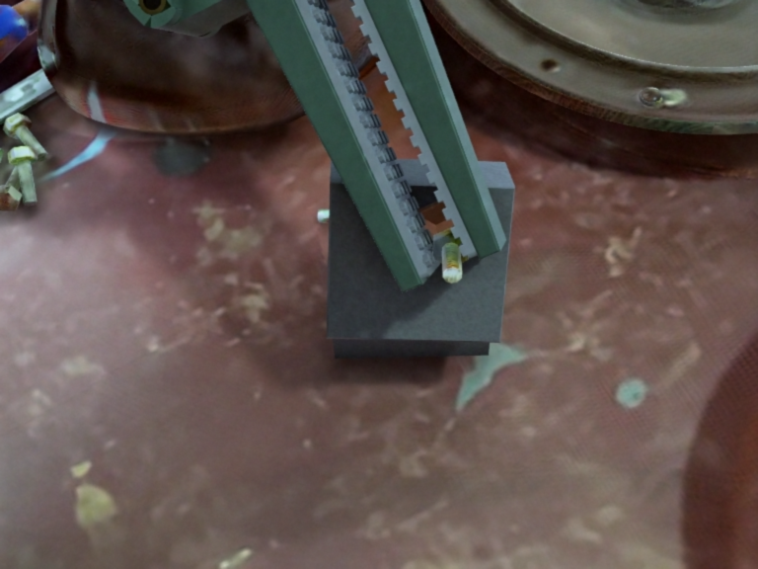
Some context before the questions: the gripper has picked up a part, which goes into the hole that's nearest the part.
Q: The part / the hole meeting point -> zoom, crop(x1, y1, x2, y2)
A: crop(380, 170, 510, 300)
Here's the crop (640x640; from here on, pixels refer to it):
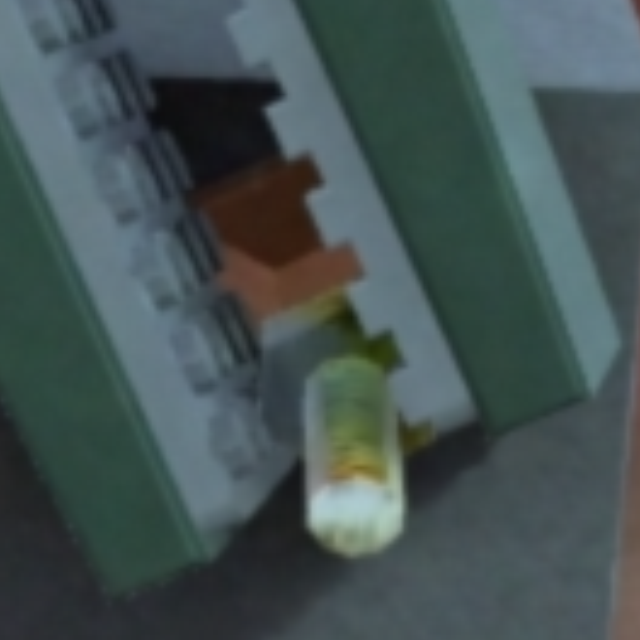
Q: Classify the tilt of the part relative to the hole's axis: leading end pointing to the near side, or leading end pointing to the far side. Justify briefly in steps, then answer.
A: Leading end at [346, 365]
10 mm back along its center line: [361, 447]
If it were straight, that would be at [364, 452]
The difference has a component of 5.4 px to the near side
At about 20.74 px/mm, that's 5.4 / 20.74 = 0.3 mm
Its rear end leans asin(0.3 / 10) = 2° that way, so its leading end points to the far side
So: Far side
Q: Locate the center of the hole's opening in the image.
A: [296, 255]
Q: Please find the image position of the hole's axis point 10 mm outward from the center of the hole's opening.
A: [312, 334]
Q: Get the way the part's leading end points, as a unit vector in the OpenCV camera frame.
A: [-0.01, -0.39, 0.92]
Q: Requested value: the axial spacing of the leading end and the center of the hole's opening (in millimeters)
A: 11.8 mm
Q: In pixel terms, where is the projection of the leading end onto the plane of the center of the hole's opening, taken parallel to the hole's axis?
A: [326, 271]
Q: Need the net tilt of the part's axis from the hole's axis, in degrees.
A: 2 degrees
